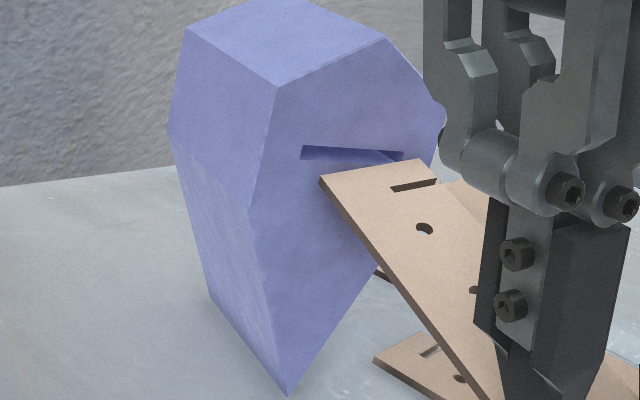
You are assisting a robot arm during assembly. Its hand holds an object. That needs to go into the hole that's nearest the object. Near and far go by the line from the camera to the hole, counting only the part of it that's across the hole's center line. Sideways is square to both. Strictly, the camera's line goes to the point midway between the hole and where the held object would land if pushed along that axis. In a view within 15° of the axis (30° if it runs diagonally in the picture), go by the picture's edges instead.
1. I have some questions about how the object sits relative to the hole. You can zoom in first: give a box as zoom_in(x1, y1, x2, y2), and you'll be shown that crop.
zoom_in(220, 110, 510, 400)
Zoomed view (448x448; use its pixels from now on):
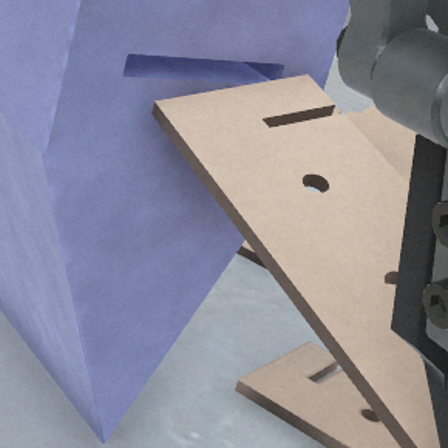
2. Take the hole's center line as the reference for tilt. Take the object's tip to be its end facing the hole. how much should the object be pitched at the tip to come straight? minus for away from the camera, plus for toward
-9°
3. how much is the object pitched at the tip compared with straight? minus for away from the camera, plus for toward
+9°
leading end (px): (232, 93)
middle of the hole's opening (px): (206, 70)
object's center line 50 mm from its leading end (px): (387, 279)
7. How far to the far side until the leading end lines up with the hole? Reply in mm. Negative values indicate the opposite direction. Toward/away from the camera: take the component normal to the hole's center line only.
-7.6
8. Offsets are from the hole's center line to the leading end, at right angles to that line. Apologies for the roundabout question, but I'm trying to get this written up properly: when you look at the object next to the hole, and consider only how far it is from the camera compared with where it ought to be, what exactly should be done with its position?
Move it closer to the camera
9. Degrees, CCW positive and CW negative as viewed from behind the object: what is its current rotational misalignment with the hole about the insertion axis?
12°
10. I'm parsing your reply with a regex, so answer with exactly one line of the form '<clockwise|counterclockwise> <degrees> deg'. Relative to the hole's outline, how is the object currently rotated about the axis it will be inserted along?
counterclockwise 12 deg
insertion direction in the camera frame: [-0.50, -0.41, 0.76]
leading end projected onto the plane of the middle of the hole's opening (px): (229, 91)
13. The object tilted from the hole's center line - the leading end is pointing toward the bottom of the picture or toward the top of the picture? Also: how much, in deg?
up, 12°
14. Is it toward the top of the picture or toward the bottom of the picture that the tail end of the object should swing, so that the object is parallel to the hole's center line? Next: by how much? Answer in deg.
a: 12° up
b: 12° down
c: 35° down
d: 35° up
a
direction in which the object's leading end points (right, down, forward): [-0.46, -0.63, 0.63]
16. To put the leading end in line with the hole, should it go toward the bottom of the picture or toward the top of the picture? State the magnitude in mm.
up, 0.9 mm
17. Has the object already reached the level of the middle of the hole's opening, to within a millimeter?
yes
